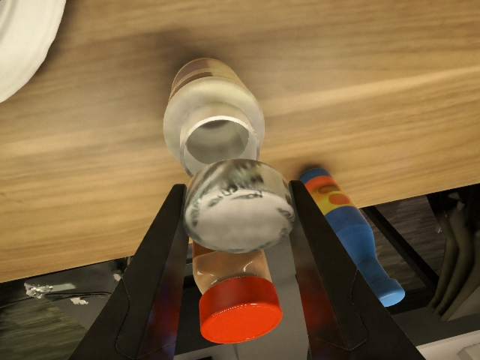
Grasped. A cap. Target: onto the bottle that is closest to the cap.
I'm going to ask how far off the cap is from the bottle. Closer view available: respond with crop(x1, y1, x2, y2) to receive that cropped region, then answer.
crop(150, 70, 330, 250)
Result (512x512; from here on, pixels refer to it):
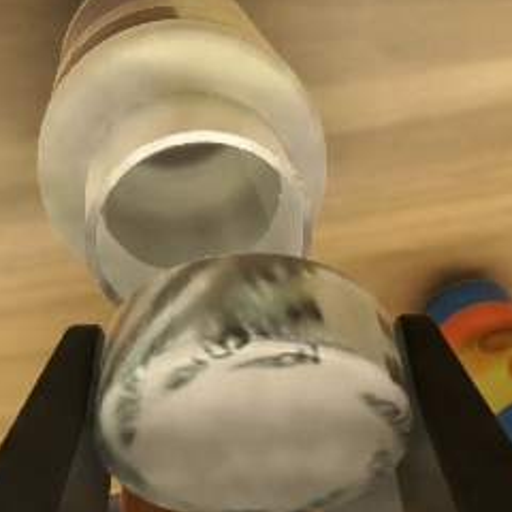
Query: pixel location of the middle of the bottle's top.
(202, 242)
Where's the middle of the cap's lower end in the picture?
(249, 349)
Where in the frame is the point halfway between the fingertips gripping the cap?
(236, 335)
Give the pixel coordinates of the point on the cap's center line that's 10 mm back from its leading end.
(251, 408)
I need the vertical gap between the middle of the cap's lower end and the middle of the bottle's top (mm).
7.2
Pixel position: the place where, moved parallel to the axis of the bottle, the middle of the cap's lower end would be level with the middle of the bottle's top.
(241, 320)
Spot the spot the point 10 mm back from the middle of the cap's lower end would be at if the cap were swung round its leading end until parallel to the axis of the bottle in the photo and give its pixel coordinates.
(261, 398)
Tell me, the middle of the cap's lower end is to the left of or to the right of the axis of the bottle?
right
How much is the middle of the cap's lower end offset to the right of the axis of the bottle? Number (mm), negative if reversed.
2.7
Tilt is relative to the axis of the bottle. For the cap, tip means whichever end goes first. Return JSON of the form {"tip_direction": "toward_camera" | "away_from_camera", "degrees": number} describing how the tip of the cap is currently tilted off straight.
{"tip_direction": "toward_camera", "degrees": 9}
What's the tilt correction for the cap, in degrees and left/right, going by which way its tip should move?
9° left
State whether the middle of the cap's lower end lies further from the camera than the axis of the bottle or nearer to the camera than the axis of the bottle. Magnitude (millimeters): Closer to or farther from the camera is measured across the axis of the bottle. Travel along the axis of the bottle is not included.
14.2 mm further
